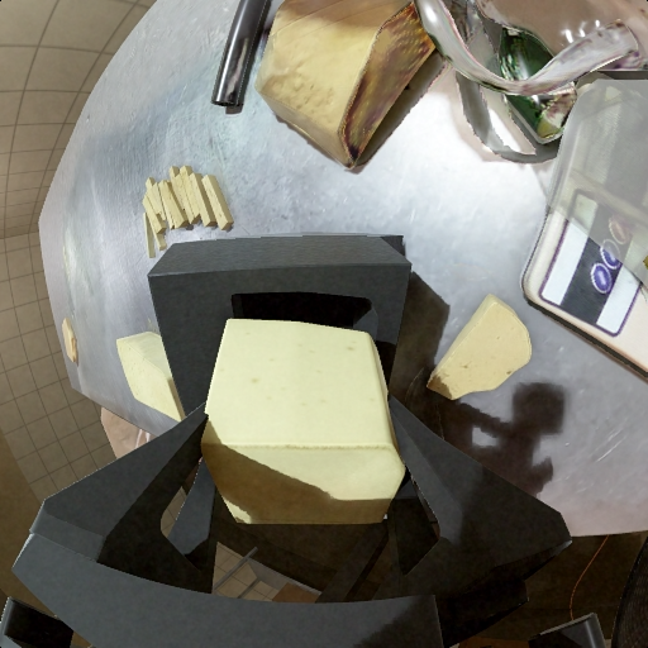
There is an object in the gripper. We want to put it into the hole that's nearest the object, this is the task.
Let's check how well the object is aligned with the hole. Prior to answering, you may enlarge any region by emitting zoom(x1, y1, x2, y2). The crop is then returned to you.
zoom(100, 160, 460, 520)
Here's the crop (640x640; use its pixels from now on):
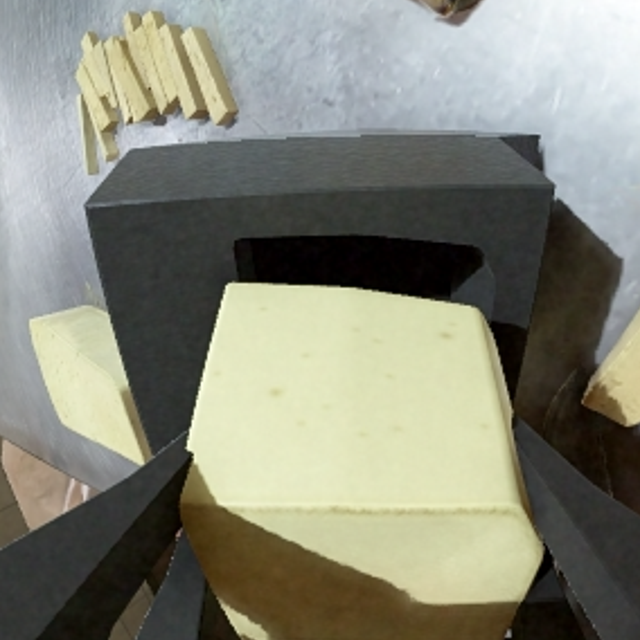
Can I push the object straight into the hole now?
No. Swing the object's rear end 9 degrees right and 3 degrees farther from the camera, pivoting on its leading end. Move the object 4.4 mm right and 6.9 mm closer to the camera. Then slide it straight in.
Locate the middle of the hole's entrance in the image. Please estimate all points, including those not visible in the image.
x=371, y=323
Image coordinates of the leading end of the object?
x=364, y=372
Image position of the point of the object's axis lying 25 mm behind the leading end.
x=361, y=446
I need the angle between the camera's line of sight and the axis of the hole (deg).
35
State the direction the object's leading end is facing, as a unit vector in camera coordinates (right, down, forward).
[-0.02, -0.50, 0.87]
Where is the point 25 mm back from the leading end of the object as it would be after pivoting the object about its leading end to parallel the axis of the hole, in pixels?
x=380, y=446
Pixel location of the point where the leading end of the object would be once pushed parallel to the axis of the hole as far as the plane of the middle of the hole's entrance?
x=359, y=349
